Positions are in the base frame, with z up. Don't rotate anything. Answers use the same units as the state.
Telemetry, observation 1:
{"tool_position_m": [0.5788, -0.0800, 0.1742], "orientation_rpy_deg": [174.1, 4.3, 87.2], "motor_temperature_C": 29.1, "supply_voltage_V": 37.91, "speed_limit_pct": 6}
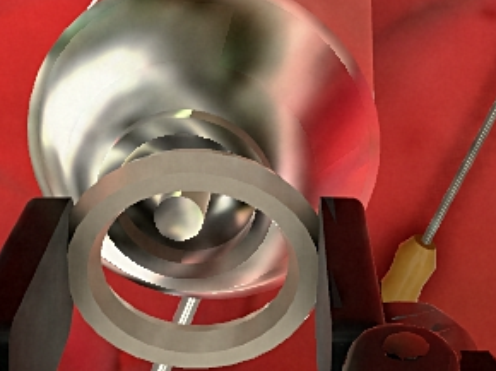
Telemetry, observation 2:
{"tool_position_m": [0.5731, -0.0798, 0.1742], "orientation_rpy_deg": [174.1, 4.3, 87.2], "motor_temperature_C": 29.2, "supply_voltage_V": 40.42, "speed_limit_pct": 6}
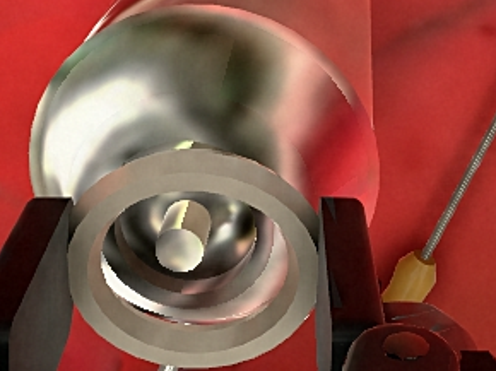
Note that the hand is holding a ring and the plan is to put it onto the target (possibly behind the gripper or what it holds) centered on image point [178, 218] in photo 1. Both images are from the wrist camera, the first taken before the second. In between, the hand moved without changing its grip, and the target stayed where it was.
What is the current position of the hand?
[0.5731, -0.0798, 0.1742]
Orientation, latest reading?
[174.1, 4.3, 87.2]
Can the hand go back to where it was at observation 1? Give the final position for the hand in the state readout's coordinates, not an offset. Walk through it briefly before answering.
Now at [0.5731, -0.0798, 0.1742]
Move by [0.0057, -0.0002, 0.0000]
x: 0.5731 + 0.0057 = 0.5788
y: -0.0798 - 0.0002 = -0.0800
z: 0.1742 + 0.0000 = 0.1742
Final answer: [0.5788, -0.0800, 0.1742]
